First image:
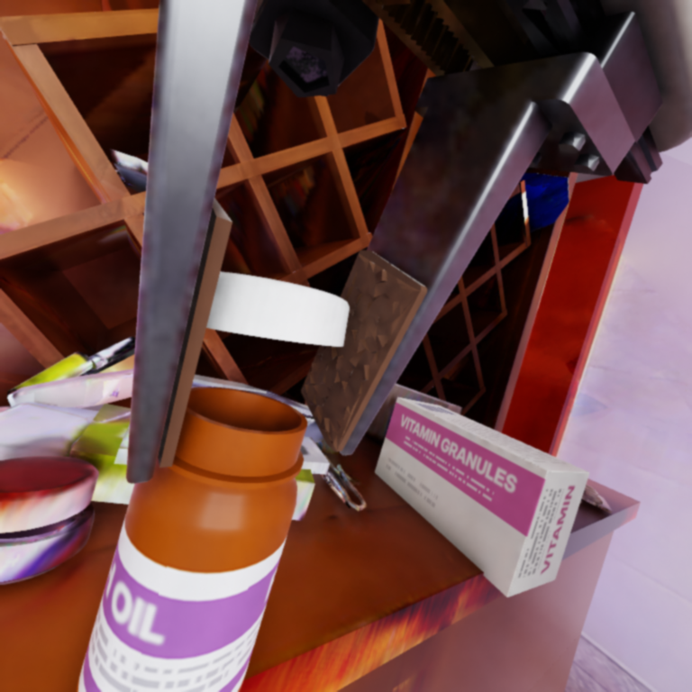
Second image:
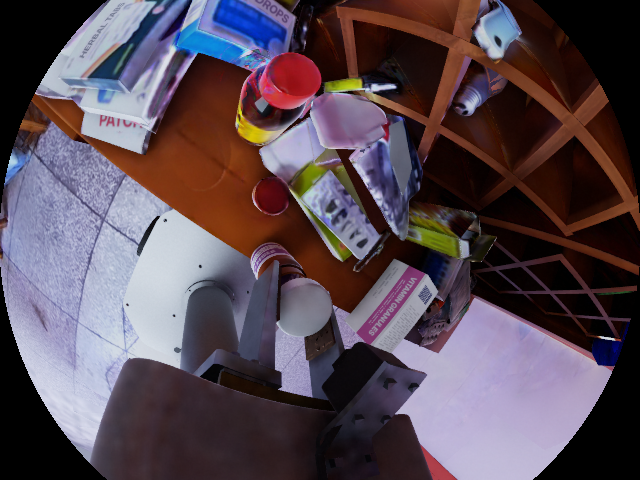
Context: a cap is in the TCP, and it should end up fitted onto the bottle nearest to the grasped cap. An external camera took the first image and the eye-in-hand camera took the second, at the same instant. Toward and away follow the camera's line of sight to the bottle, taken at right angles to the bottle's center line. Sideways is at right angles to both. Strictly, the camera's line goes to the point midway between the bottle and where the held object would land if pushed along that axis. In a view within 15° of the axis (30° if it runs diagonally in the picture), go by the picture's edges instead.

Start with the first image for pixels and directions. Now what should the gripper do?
Tilt the cap's tail end 7° to the right, pivoting on its leading end. Then push it straight on.
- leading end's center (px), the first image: x=268, y=334
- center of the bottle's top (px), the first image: x=246, y=407
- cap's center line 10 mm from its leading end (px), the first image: x=274, y=293
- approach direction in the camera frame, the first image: [-0.29, 0.96, 0.02]
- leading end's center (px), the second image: x=299, y=304
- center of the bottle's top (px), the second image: x=290, y=291
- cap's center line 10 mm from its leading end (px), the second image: x=304, y=311
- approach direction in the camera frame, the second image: [-0.43, -0.26, 0.87]
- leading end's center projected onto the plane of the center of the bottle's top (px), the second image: x=290, y=291
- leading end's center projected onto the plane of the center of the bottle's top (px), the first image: x=247, y=407
